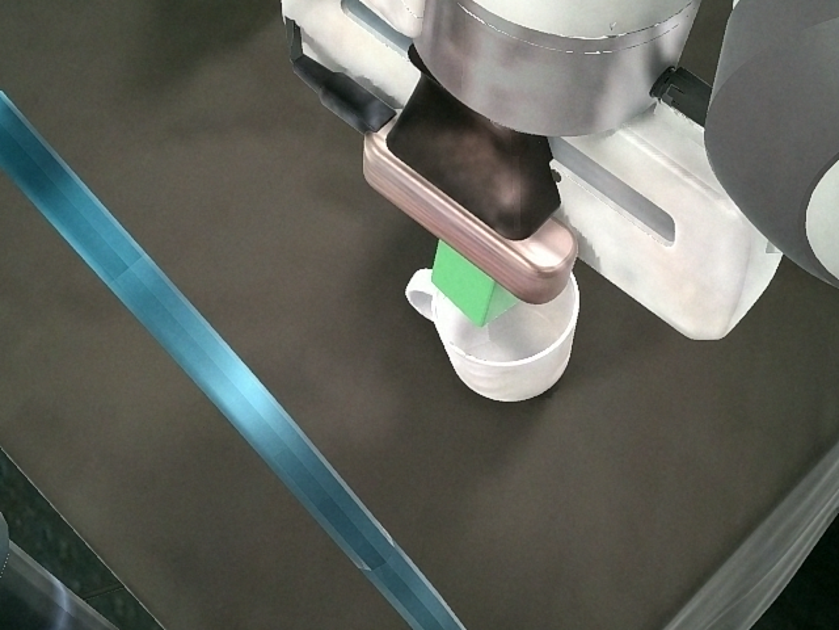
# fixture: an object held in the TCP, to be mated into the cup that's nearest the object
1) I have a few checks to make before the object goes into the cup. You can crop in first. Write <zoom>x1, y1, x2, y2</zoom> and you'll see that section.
<zoom>290, 150, 610, 470</zoom>
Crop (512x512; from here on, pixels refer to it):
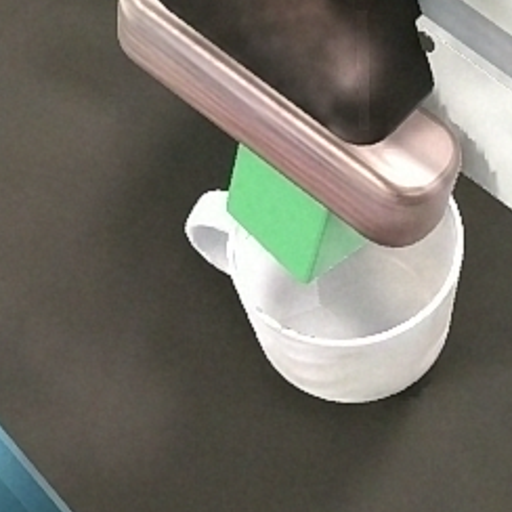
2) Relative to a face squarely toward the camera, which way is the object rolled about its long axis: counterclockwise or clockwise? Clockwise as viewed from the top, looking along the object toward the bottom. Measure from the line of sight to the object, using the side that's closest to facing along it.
clockwise
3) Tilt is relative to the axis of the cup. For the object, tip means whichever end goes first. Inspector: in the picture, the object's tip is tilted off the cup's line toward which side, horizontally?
Left
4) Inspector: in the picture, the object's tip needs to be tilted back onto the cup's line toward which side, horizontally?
Right
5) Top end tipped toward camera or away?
away
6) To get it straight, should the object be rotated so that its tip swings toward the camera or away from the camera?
Away from the camera
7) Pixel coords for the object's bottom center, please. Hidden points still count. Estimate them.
(305, 218)
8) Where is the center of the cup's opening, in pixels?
(344, 240)
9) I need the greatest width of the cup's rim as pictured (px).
222 px
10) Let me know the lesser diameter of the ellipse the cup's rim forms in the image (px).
193 px
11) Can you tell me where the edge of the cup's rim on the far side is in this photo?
(331, 145)
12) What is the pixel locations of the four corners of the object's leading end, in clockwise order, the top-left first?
(221, 209), (307, 151), (389, 228), (304, 289)
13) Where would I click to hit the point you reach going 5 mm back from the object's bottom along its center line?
(308, 207)
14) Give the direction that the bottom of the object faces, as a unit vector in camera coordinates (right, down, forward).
[-0.12, 0.56, 0.82]
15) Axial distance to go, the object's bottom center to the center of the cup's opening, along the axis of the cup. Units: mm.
14 mm
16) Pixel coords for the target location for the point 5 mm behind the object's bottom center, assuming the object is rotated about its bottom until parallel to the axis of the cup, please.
(304, 209)
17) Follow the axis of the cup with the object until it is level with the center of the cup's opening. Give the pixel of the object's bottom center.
(309, 243)
